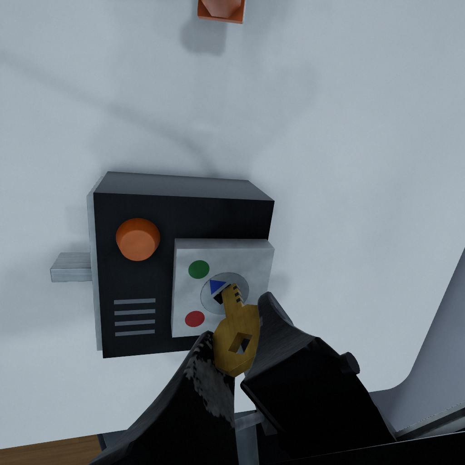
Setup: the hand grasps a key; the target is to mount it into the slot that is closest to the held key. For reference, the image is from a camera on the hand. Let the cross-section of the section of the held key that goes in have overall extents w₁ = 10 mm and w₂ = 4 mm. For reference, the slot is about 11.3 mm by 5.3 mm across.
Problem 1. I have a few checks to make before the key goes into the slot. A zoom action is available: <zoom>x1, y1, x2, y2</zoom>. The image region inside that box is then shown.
<zoom>180, 250, 300, 370</zoom>
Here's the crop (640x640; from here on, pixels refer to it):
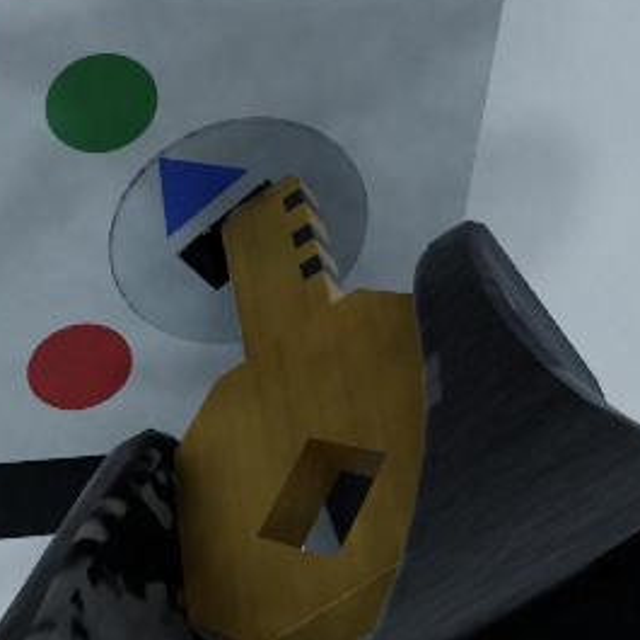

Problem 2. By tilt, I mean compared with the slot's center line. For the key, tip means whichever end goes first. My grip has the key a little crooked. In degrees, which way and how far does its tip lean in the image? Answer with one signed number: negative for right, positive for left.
-6°

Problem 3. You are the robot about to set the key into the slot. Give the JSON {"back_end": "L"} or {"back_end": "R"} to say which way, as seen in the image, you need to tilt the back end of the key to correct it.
{"back_end": "R"}

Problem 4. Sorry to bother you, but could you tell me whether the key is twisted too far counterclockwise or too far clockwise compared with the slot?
Clockwise

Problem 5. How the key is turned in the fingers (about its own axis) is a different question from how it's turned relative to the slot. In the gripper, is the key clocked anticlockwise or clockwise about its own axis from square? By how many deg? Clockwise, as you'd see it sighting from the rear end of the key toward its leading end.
clockwise, 1°

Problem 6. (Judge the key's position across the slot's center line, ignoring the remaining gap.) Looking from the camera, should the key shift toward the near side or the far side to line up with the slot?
Far side

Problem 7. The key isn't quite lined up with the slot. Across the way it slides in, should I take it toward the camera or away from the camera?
away

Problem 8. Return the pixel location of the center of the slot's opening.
[241, 235]

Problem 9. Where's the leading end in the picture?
[265, 197]

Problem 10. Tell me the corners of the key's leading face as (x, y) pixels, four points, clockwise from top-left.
[222, 211], [291, 165], [307, 183], [238, 229]

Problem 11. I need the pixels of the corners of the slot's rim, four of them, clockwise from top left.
[184, 253], [266, 185], [298, 216], [217, 283]

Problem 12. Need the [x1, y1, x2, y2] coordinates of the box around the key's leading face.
[222, 165, 307, 229]

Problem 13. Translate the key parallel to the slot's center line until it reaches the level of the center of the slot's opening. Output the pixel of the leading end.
[251, 166]
